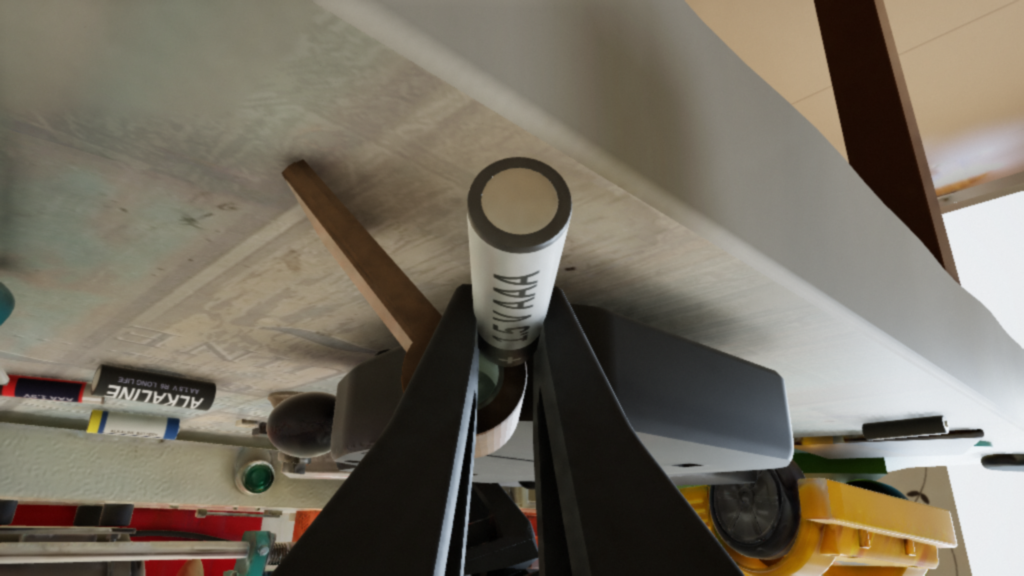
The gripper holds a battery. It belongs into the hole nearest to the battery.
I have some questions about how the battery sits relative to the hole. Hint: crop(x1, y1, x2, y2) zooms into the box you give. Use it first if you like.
crop(400, 210, 620, 430)
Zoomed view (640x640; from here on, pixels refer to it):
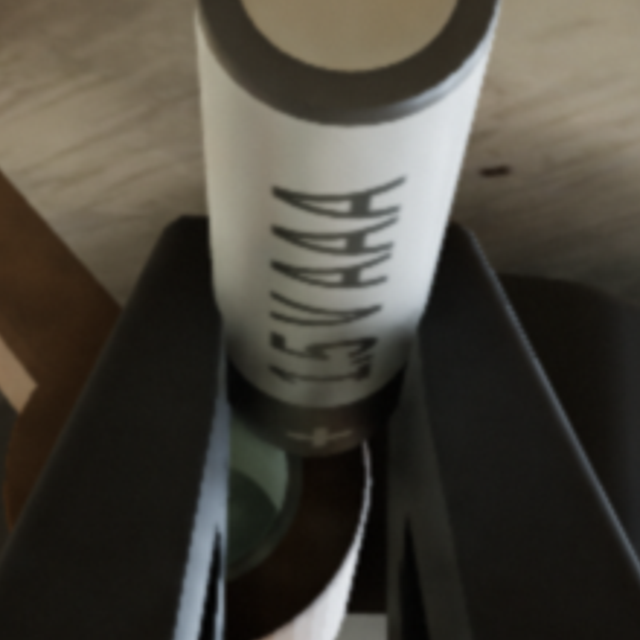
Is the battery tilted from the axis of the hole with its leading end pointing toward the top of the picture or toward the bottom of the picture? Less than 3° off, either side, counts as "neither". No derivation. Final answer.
neither
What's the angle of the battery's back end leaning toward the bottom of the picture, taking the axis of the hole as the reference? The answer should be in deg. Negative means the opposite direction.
-1
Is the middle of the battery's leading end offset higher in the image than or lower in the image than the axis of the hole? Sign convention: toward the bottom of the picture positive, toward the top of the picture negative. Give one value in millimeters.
-4
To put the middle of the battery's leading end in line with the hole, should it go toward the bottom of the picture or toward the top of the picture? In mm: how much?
Down, 4 mm
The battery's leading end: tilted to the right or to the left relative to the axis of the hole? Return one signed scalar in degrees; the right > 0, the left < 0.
0
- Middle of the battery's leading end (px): [312, 375]
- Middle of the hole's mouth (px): [187, 473]
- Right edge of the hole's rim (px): [287, 474]
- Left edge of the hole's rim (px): [86, 473]
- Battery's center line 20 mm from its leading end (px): [324, 242]
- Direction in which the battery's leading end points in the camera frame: [-0.03, 0.38, 0.92]
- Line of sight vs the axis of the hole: 14°
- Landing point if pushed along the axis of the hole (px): [310, 406]
